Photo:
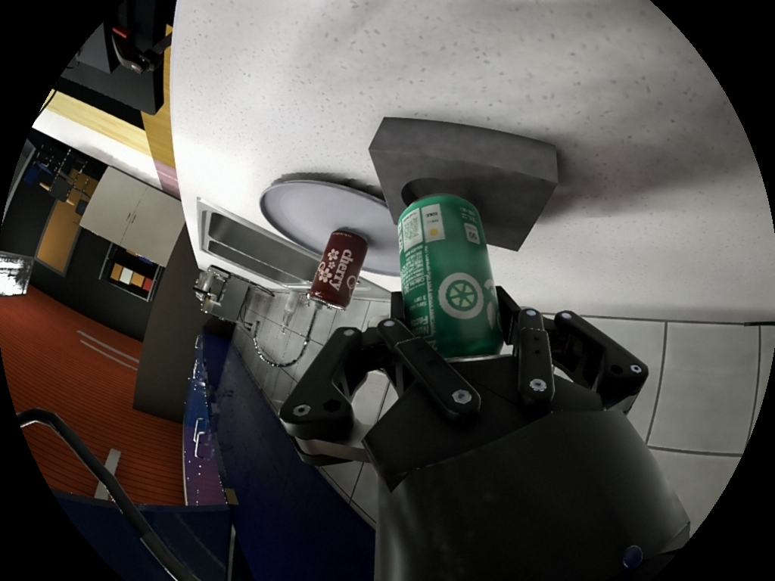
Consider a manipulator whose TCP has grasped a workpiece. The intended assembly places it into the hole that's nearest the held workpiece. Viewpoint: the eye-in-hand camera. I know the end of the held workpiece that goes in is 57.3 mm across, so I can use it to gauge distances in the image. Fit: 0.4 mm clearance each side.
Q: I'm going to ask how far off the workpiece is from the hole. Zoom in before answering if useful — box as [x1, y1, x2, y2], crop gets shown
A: [320, 130, 580, 390]
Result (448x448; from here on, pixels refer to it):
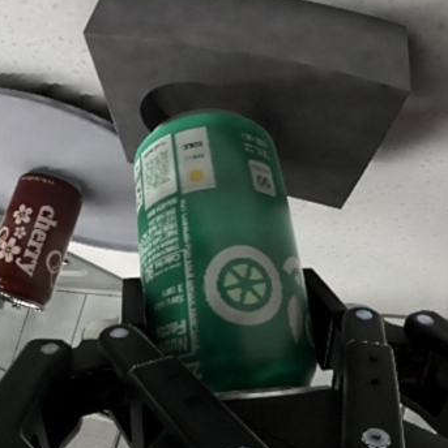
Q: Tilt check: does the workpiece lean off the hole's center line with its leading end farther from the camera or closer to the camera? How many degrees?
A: Farther, 9°
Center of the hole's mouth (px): [206, 126]
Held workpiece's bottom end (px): [202, 144]
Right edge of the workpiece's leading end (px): [257, 146]
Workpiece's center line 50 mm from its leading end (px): [218, 255]
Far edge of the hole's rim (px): [198, 158]
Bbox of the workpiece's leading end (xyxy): [145, 106, 259, 176]
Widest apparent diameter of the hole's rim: 138 px
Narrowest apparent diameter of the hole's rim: 74 px
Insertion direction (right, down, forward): [0.29, -0.93, 0.21]
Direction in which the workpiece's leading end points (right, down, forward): [-0.03, -0.93, 0.37]
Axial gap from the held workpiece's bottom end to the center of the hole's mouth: 9.5 mm
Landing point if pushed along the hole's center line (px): [207, 126]
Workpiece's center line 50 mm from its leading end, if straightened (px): [172, 256]
